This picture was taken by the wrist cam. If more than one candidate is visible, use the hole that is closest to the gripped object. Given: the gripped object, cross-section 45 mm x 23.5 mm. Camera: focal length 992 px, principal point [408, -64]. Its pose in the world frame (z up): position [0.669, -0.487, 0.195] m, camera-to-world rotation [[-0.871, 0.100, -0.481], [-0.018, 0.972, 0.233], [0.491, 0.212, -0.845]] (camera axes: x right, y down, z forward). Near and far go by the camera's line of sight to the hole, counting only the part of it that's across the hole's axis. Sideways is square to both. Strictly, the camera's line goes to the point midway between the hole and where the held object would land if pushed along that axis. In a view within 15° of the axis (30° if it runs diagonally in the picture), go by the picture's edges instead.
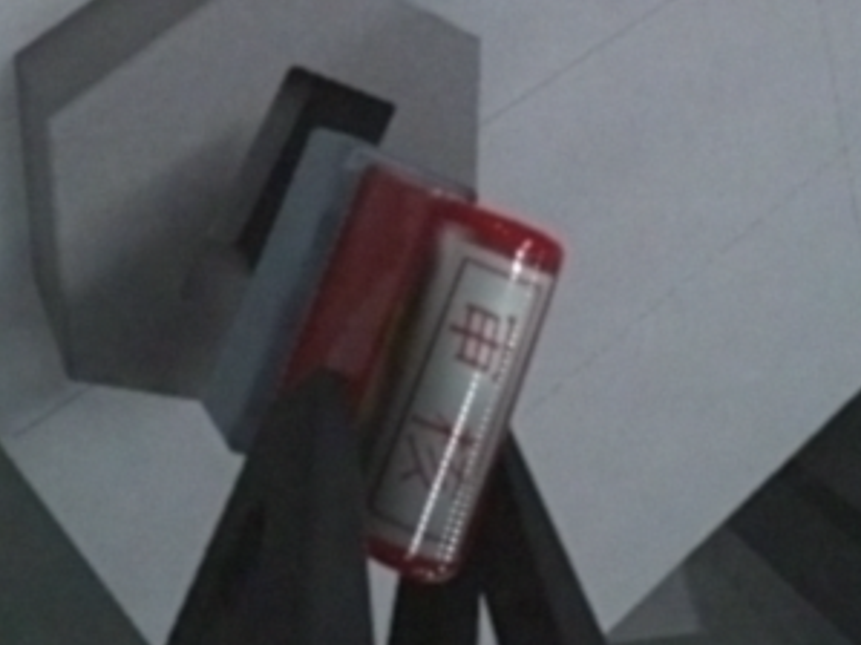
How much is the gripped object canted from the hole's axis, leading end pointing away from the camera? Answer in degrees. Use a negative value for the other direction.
17
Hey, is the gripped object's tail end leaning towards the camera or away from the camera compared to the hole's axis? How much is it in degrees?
17° towards
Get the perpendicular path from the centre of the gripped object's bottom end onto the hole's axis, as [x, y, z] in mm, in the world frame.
[-7.1, 0.6, 0.0]
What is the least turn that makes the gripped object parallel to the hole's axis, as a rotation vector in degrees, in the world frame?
[-18, -5, 0]
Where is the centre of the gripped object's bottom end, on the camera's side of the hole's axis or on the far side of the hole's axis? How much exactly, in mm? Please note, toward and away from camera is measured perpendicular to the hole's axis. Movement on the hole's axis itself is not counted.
4.5 mm to the camera's side
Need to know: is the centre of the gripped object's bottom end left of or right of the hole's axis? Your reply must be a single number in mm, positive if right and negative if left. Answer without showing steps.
-5.6
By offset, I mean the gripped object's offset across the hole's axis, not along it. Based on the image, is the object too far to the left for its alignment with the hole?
Yes
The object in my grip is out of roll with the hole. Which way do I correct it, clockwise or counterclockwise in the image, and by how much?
Counterclockwise, by 2°.
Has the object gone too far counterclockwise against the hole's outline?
No
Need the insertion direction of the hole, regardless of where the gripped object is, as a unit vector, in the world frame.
[0.00, 0.00, -1.00]
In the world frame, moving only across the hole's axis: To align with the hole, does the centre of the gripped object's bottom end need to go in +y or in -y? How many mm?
0.6 mm +y
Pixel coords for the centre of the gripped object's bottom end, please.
[323, 285]
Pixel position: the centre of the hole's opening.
[291, 197]
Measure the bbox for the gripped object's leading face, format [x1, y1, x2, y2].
[198, 126, 434, 448]
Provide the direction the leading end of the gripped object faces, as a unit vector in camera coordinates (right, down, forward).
[-0.40, 0.09, 0.91]
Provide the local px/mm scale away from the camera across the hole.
4.3
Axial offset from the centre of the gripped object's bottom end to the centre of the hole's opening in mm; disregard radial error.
30.1 mm
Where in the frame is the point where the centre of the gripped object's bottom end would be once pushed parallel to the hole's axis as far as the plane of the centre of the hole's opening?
[255, 203]
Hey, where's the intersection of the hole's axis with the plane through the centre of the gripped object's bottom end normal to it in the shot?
[363, 277]
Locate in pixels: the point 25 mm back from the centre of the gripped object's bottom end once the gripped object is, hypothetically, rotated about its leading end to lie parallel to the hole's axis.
[398, 377]
